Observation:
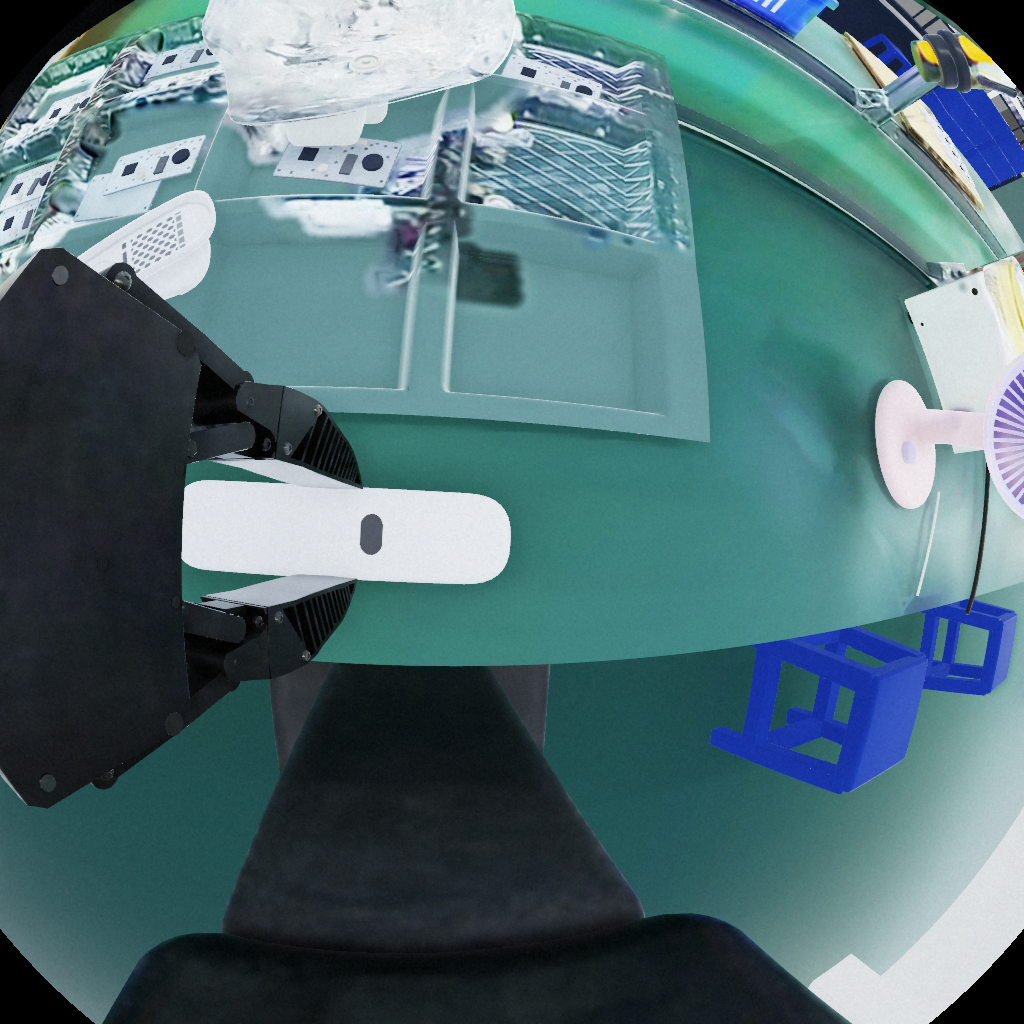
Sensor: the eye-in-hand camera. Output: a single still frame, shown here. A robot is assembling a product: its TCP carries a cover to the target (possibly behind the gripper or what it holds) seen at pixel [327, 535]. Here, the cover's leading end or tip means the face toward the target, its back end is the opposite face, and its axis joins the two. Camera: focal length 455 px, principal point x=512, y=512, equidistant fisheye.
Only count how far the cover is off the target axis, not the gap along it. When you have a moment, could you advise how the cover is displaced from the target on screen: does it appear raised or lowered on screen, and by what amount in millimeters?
Raised, 2 mm
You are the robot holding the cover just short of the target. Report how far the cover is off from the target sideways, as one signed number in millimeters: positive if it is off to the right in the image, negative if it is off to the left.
+2 mm
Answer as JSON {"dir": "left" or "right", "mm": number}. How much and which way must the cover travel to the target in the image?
{"dir": "left", "mm": 2}
